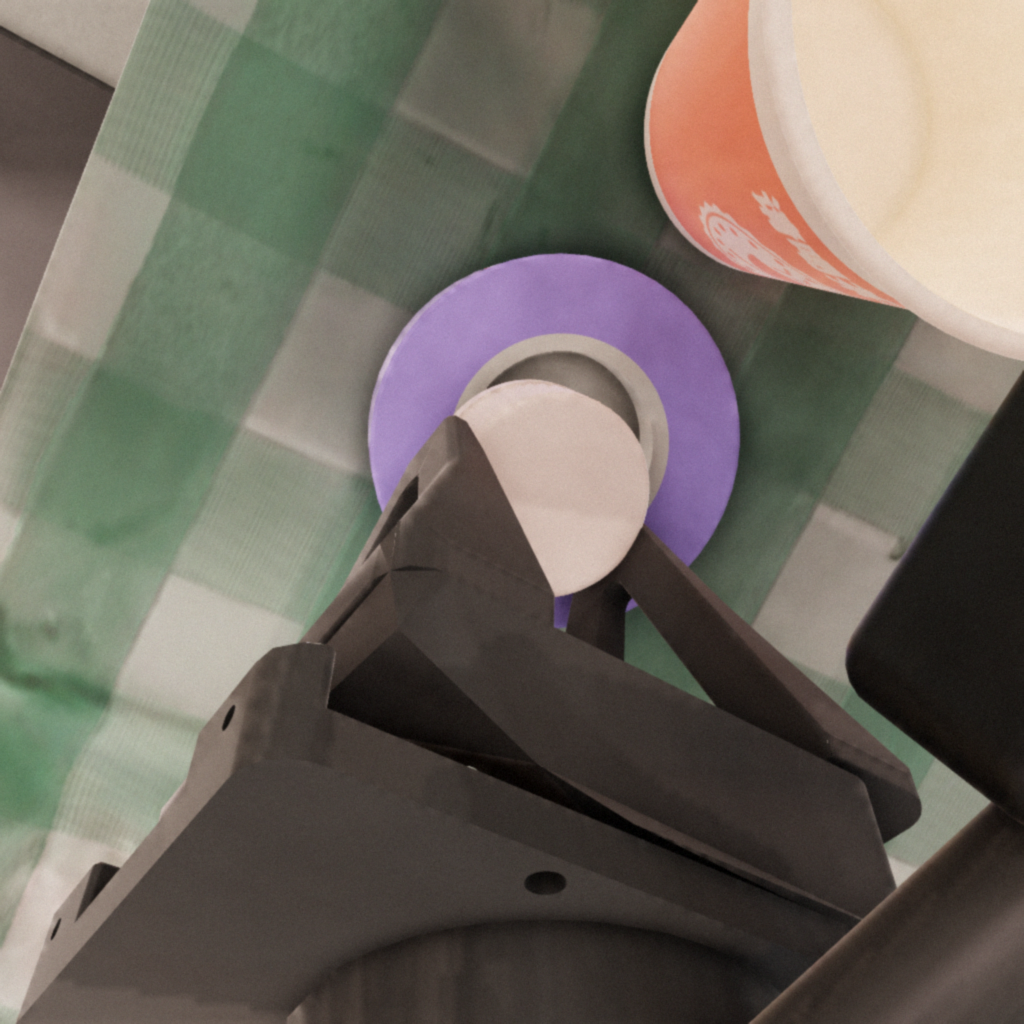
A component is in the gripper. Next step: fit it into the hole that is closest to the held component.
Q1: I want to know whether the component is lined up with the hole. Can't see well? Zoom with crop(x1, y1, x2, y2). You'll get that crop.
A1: crop(310, 220, 780, 690)
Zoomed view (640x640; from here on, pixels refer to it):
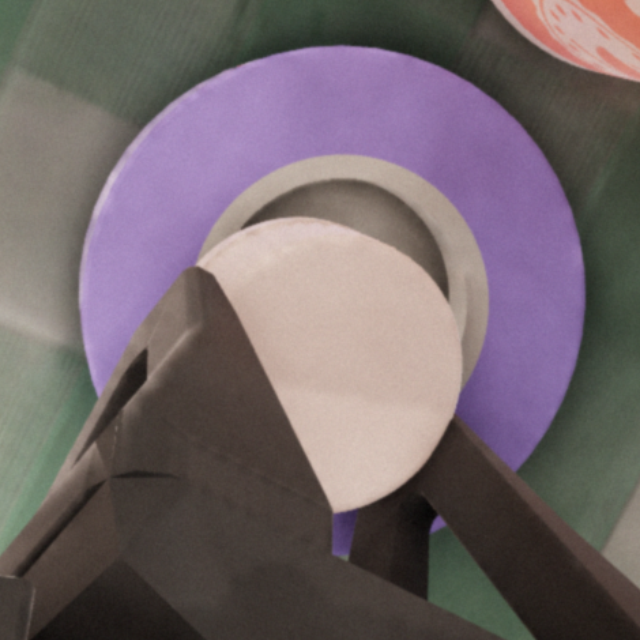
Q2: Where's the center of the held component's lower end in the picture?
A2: [293, 354]
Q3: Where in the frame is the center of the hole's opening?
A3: [341, 309]
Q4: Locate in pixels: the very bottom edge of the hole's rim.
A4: [339, 436]
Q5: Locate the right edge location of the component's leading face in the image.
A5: [419, 347]
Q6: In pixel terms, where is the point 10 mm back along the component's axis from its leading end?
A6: [317, 368]
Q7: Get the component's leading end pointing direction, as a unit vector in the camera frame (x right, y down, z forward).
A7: [-0.30, -0.22, 0.93]
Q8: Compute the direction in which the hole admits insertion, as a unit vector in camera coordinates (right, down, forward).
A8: [-0.15, -0.18, 0.97]
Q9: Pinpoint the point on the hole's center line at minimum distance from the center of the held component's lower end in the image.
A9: [363, 323]
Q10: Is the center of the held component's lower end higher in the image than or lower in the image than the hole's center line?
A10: Lower
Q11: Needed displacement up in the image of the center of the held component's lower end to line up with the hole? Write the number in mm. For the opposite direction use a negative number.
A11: 4.1
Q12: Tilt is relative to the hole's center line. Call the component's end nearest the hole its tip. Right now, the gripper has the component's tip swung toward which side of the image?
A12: Left
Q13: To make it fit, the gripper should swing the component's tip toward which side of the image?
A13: Right
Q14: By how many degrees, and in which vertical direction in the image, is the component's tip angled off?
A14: 2° up
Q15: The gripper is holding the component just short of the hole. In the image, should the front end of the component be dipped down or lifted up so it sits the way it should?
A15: down
